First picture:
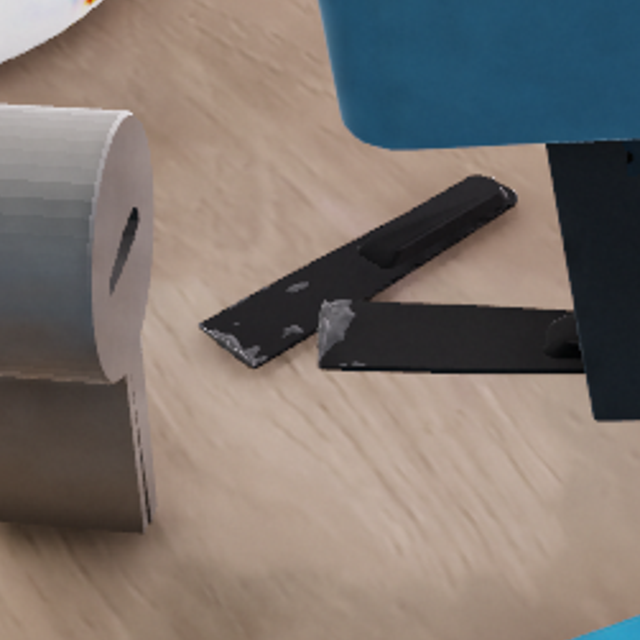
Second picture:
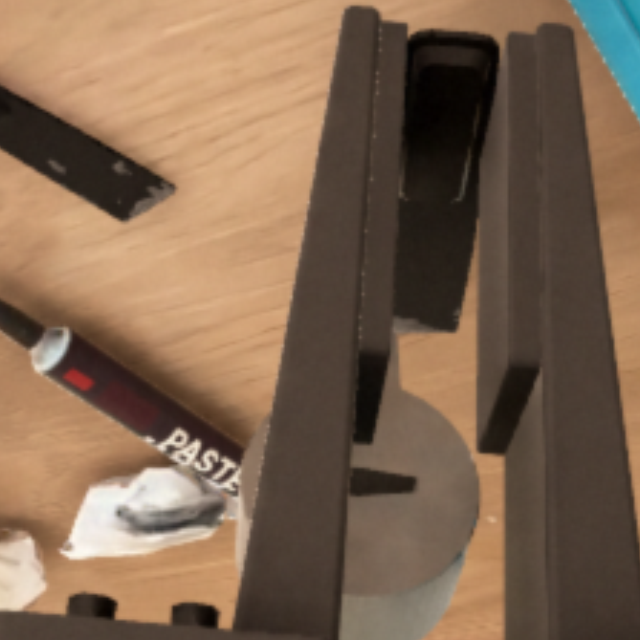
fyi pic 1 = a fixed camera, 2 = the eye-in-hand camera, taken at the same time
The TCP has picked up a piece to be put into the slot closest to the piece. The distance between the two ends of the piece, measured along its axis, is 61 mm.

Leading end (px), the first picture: [314, 333]
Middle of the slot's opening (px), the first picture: [124, 248]
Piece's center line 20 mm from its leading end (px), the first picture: [460, 336]
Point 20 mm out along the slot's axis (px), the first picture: [266, 257]
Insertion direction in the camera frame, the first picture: [-0.97, -0.07, 0.24]
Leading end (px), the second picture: [403, 333]
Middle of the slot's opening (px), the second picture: [360, 481]
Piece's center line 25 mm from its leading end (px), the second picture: [422, 231]
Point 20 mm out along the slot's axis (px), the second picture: [372, 414]
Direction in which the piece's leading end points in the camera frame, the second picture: [-0.06, 0.63, 0.78]
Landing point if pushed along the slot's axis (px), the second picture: [385, 428]
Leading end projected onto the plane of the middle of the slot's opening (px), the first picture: [124, 319]
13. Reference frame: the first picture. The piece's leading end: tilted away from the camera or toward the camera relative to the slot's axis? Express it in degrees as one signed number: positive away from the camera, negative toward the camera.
1
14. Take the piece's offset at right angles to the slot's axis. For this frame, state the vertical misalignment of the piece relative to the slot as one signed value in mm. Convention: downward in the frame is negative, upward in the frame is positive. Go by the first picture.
-9.8 mm
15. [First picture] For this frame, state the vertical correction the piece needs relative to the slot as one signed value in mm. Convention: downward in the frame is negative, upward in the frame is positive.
+9.8 mm
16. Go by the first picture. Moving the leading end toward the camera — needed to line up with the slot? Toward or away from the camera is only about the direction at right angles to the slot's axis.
Yes
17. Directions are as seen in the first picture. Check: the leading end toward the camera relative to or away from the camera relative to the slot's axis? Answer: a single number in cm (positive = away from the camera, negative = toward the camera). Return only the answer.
0.33
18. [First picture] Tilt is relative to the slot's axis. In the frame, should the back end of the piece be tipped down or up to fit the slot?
down
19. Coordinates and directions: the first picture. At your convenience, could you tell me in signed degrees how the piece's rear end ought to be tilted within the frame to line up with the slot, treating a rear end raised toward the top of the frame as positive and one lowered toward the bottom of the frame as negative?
-3°
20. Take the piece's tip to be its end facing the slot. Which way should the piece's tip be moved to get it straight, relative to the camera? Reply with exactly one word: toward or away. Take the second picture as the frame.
toward
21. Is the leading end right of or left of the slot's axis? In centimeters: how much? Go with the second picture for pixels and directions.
0.22 cm right
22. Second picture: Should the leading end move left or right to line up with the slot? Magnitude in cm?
0.22 cm left
